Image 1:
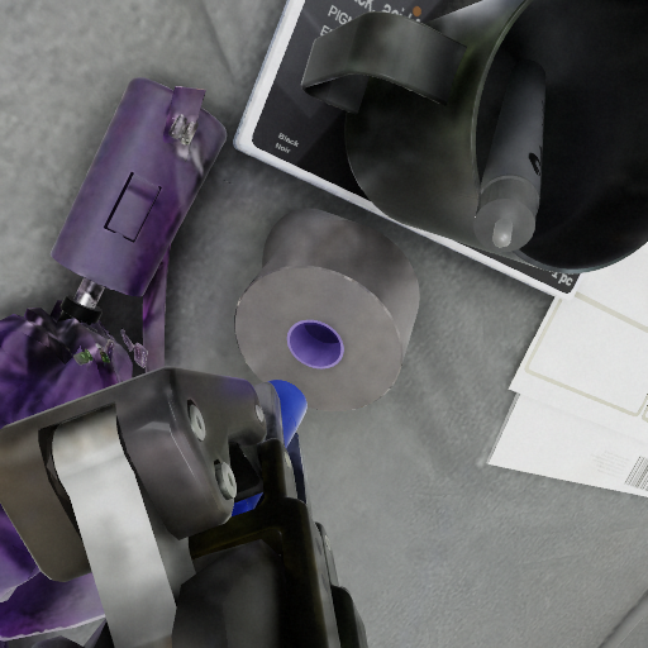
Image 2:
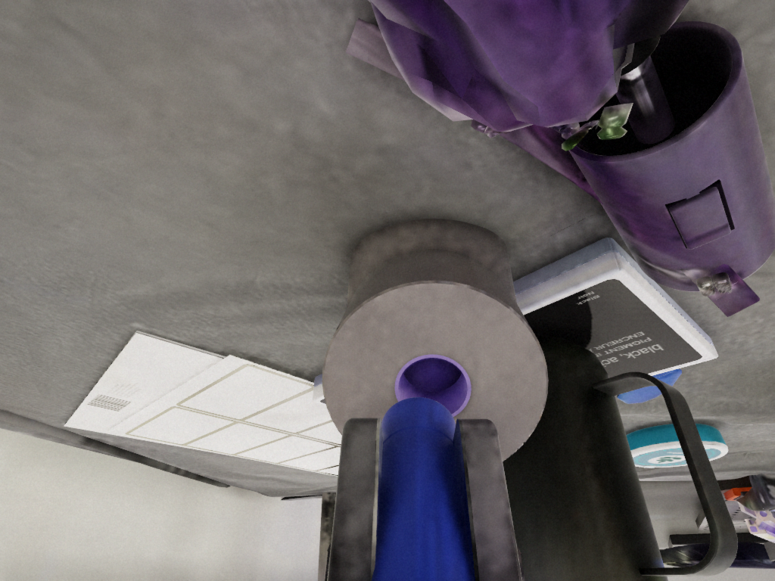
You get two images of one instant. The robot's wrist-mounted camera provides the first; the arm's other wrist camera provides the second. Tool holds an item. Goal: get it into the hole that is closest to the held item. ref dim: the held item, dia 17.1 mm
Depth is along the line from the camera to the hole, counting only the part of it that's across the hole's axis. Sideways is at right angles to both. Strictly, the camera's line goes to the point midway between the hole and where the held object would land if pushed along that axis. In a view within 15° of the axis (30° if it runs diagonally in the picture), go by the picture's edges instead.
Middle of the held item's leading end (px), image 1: x=283, y=399
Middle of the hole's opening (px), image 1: x=315, y=344
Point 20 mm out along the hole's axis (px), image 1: x=297, y=378
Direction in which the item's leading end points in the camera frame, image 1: [0.29, -0.51, 0.81]
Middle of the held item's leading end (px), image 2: x=418, y=429
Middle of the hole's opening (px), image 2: x=432, y=389
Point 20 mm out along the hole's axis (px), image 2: x=433, y=431
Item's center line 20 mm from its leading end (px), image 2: x=419, y=494
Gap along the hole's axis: 26.3 mm
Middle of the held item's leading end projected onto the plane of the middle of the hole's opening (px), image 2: x=420, y=374
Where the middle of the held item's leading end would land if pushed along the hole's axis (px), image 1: x=307, y=354

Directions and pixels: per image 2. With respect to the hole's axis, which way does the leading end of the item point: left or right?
Left

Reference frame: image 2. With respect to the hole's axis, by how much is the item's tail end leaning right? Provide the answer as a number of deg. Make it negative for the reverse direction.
2

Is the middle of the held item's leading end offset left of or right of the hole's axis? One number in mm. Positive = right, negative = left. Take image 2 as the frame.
-3.6

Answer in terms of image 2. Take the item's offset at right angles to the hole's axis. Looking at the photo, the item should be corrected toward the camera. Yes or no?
No

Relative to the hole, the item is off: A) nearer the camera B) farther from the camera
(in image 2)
A

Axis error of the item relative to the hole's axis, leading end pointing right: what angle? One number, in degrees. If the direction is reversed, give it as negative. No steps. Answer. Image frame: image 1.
1

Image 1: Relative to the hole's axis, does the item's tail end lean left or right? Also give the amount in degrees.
1 deg left
